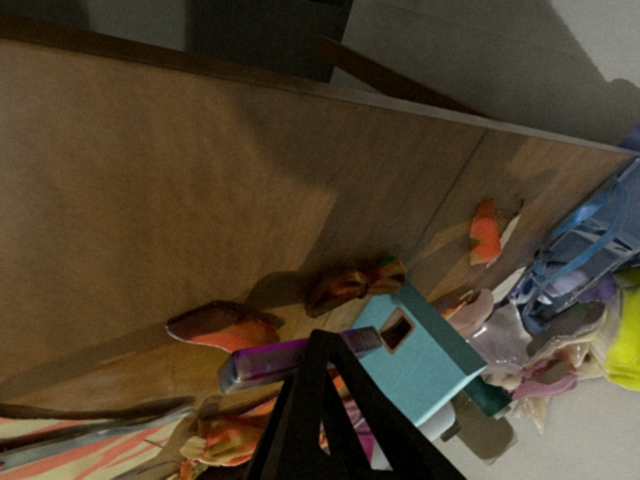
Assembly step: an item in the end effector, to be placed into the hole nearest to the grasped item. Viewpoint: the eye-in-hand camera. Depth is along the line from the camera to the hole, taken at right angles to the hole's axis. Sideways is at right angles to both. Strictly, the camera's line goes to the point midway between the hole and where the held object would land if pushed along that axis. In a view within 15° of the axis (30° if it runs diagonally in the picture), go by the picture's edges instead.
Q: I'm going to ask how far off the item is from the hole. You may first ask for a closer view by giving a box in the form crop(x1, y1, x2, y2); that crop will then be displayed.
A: crop(200, 190, 430, 420)
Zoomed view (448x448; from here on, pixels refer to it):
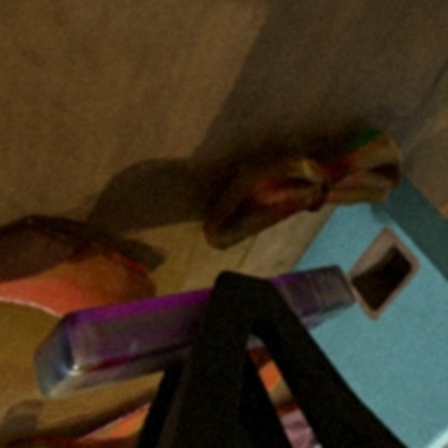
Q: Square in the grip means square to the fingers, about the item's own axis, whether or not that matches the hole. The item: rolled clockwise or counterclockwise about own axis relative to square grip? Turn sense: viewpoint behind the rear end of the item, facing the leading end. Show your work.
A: Across its leading end, its midline runs from (319, 278) to (337, 318)
Square in the fingers, that would run from (316, 280) to (339, 316)
So it's rolled about 11° clockwise
=> Clockwise
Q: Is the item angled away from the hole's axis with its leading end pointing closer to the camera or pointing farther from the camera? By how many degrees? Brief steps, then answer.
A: If it were straight, the item would be seen about 43° from end-on
It's seen about 44° from end-on
Its rear end leans 44 - 43 = 1° farther from the camera, so its leading end points closer to the camera
=> 1 deg closer
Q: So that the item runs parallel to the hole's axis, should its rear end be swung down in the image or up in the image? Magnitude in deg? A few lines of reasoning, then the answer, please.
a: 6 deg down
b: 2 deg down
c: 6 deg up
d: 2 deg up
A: Leading end at (328, 297)
50 mm back along its center line: (183, 329)
If it were straight, that would be at (186, 337)
The difference has a component of 8.2 px up in the image
At about 4.54 px/mm, that's 8.2 / 4.54 = 1.8 mm
Its rear end leans asin(1.8 / 50) = 2° that way, so its leading end points down in the image
=> b
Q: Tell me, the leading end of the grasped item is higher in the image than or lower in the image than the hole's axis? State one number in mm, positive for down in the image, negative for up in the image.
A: 2.8
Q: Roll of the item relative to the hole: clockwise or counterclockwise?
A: Clockwise
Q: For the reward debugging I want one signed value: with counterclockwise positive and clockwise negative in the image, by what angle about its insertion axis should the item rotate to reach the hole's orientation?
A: 13°
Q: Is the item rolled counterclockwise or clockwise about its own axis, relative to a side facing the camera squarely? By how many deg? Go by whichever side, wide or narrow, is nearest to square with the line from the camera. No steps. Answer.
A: 16 deg counterclockwise
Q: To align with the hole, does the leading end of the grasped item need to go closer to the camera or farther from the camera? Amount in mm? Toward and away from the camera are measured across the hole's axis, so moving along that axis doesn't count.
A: 2.8 mm farther
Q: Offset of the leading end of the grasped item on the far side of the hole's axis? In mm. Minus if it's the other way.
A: -2.8
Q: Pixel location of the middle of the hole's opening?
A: (379, 273)
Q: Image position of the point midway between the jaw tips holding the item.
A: (227, 302)
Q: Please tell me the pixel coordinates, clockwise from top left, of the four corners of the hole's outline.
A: (385, 232), (414, 267), (374, 314), (348, 280)
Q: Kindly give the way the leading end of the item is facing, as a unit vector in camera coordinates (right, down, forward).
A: [0.78, 0.06, 0.62]
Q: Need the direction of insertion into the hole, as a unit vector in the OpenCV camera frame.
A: [0.76, 0.04, 0.64]
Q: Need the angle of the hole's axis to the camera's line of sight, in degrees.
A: 38
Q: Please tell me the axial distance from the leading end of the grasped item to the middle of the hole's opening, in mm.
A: 29.7
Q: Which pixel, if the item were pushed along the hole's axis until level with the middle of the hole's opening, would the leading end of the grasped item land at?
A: (389, 281)
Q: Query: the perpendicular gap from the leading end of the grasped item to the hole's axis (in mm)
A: 3.9
